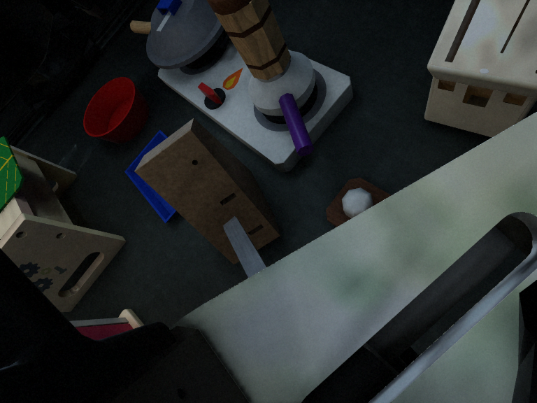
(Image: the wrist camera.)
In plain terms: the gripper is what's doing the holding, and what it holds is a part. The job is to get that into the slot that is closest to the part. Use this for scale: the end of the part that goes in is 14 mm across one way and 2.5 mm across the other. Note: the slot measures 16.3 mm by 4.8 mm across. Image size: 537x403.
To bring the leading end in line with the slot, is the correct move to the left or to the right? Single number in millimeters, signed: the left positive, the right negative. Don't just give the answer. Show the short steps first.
Leading end at (229, 221), slot at (228, 199)
Gap along the axis ≈ 32.3 mm
Pushed straight in, it lands at (227, 201)
Its miss has a component of 0.3 px to the left
Scale that way ≈ 1.1 px/mm
Offset = 0.3 / 1.1 = 0.3 mm
Answer: -0.3

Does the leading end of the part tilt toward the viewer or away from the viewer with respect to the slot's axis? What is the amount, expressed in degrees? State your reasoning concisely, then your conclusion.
Leading end at (229, 221)
50 mm back along its center line: (250, 258)
If it were straight, that would be at (231, 262)
The difference has a component of 0.5 px toward the viewer
At about 1.12 px/mm, that's 0.5 / 1.12 = 0.4 mm
Its rear end leans asin(0.4 / 50) = 0° that way
Answer: 0 degrees

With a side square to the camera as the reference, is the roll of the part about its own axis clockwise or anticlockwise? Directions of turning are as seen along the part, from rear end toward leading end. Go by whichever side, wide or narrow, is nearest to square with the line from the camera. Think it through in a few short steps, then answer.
Across its leading end, its midline runs from (223, 226) to (235, 215)
Square to the camera, that would run from (222, 224) to (236, 217)
So it's rolled about 14° anticlockwise
Answer: anticlockwise

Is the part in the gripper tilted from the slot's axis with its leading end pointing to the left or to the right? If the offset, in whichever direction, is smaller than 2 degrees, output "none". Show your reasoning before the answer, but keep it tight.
Leading end at (229, 221)
50 mm back along its center line: (250, 258)
If it were straight, that would be at (231, 262)
The difference has a component of 18.6 px to the right
At about 1.48 px/mm, that's 18.6 / 1.48 = 12.6 mm
Its rear end leans asin(12.6 / 50) = 15° that way, so its leading end points to the left
Answer: left

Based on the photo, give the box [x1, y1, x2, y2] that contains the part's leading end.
[222, 215, 235, 226]

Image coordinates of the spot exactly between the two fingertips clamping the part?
(294, 336)

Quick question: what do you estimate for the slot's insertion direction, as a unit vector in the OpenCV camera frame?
[-0.15, -0.50, 0.85]

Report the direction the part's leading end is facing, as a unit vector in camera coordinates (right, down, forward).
[-0.40, -0.46, 0.79]
